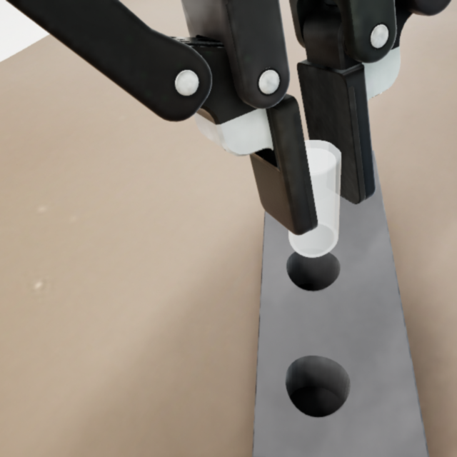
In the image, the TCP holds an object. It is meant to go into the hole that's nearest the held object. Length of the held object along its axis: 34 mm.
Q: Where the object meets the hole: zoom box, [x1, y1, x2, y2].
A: [170, 130, 400, 360]
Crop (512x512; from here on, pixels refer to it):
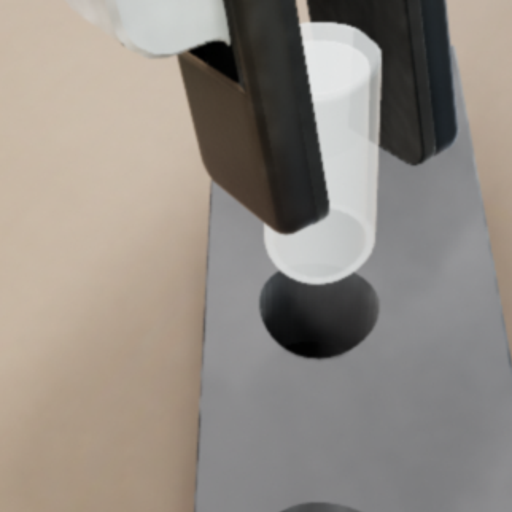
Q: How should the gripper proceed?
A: Shift the object 5 mm towards the camera. Then guide it straight in.
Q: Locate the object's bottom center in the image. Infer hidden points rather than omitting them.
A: [318, 240]
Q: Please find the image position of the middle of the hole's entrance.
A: [318, 307]
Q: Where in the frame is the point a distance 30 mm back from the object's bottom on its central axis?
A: [319, 83]
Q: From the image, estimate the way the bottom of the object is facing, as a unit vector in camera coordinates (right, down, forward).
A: [0.12, 0.66, 0.74]
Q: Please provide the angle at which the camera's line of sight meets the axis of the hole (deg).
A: 37°
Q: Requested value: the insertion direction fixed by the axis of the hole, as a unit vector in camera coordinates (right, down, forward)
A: [0.10, 0.67, 0.74]
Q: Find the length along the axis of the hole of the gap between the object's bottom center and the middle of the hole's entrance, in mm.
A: 10 mm
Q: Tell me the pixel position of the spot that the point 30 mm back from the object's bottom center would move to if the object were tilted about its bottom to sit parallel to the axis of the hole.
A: [324, 82]
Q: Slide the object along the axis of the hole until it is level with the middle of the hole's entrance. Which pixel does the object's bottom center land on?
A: [316, 282]
